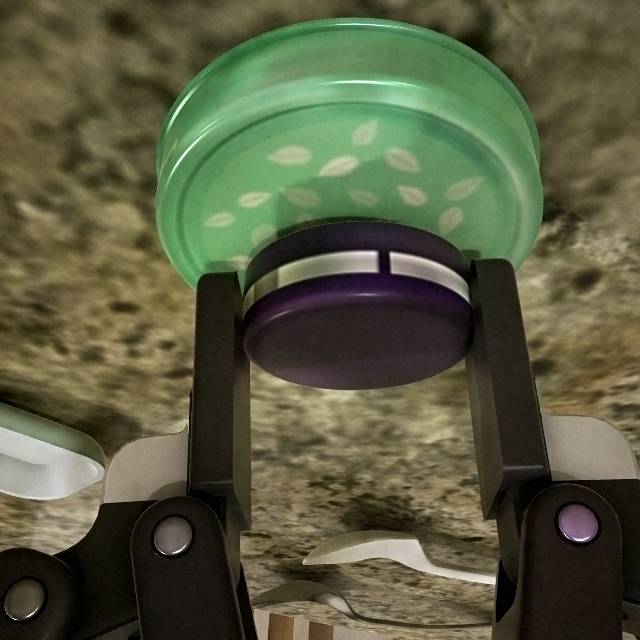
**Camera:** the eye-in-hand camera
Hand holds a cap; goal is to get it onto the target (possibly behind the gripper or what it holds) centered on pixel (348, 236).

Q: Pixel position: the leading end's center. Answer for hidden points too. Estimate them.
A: (356, 280)
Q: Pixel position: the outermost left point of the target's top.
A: (158, 242)
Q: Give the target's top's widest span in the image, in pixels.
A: 388 px
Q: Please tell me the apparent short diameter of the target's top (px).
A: 261 px
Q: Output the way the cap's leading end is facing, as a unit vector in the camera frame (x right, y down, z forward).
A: [-0.01, -0.90, 0.43]
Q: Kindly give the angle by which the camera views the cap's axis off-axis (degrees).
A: 61.4 degrees
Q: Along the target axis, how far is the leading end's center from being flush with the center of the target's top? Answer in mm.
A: 7.3 mm
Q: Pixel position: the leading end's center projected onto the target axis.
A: (348, 268)
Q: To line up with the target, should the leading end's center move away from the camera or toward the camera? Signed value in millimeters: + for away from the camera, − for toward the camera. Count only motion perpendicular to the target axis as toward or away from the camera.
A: -3.7
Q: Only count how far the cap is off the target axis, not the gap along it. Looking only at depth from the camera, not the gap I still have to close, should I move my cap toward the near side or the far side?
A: Toward the near side.
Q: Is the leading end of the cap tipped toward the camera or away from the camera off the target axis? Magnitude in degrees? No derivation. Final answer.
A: toward, 9.1 degrees
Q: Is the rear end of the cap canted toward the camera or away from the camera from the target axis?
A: away
